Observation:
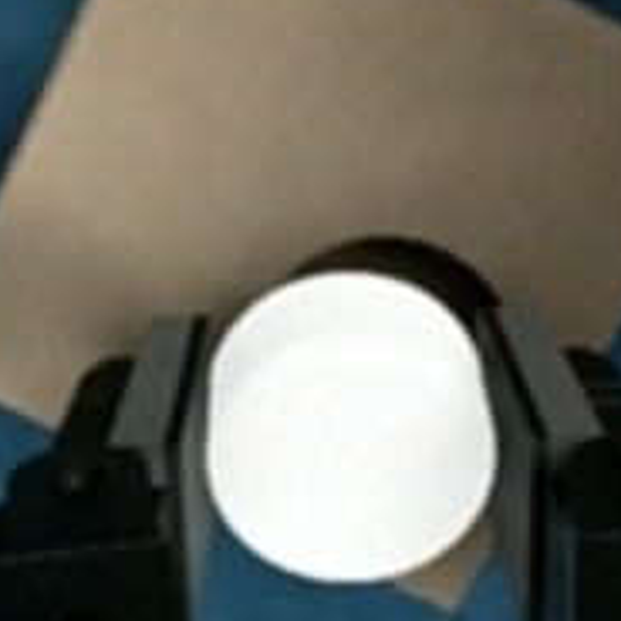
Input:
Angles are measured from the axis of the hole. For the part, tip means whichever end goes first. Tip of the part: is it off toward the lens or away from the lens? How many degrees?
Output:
Toward the lens, 9.6°
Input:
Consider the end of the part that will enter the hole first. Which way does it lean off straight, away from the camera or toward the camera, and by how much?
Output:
Toward the camera, 9.6°
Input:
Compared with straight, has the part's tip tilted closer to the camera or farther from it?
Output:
Closer to the camera.
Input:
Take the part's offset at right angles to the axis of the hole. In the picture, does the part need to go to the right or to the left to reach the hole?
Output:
It needs to go to the right.
